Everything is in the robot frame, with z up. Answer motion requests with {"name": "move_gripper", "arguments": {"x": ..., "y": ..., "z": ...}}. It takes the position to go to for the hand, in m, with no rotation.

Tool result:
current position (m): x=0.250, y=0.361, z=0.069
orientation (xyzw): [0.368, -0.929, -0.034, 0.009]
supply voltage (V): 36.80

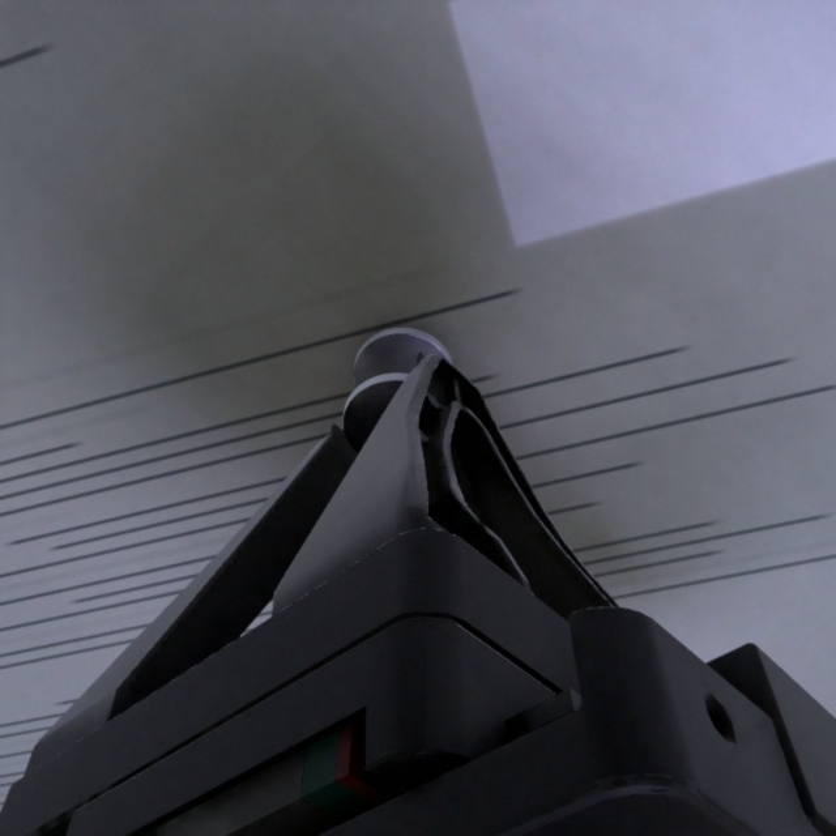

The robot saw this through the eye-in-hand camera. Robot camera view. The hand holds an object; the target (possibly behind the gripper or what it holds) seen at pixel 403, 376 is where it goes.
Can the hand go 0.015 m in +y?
{"name": "move_gripper", "arguments": {"x": 0.250, "y": 0.376, "z": 0.069}}
